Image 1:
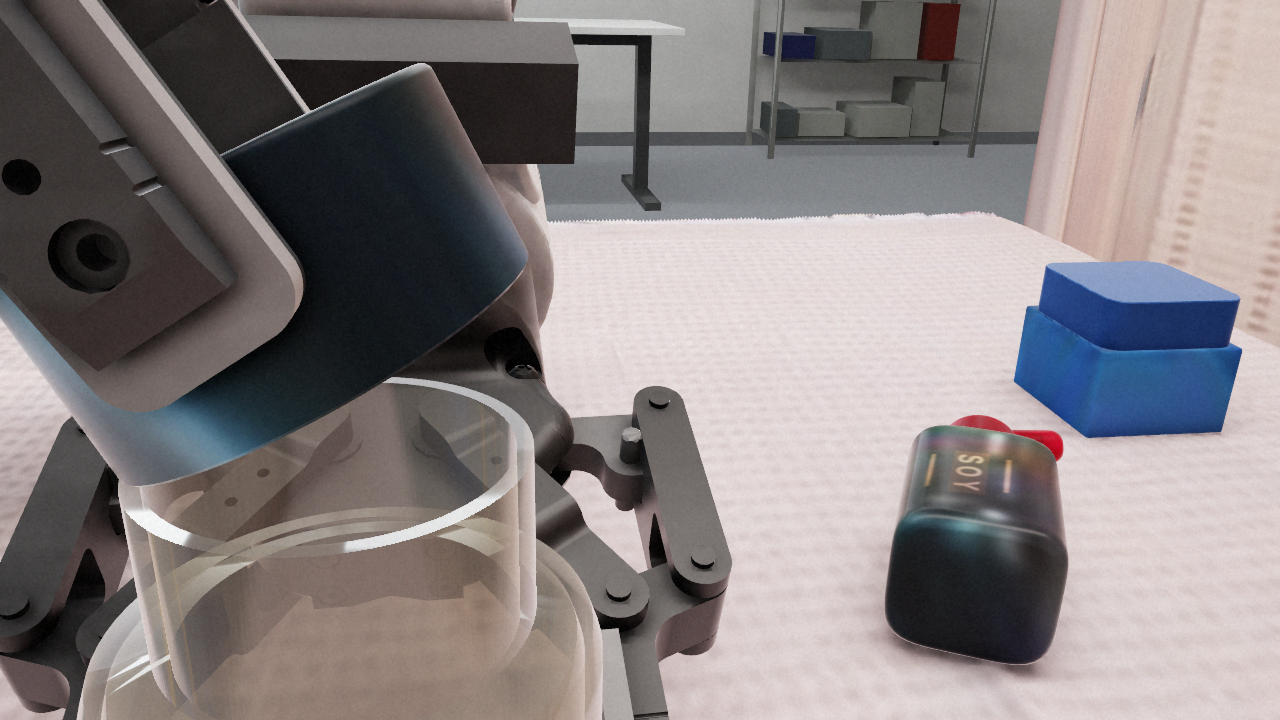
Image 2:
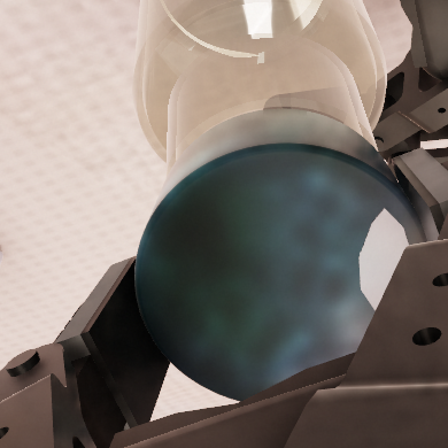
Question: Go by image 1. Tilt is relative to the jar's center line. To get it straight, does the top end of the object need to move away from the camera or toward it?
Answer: Toward
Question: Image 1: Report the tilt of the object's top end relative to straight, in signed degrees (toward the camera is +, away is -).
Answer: -9°
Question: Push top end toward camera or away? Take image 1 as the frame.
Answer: toward
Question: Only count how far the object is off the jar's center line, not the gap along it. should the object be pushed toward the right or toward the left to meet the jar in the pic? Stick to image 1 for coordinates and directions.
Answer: toward the left
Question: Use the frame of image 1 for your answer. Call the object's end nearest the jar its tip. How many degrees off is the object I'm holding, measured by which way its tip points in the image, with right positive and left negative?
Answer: 25°
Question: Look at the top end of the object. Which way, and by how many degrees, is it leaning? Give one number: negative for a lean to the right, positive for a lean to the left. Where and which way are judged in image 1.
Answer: +25°
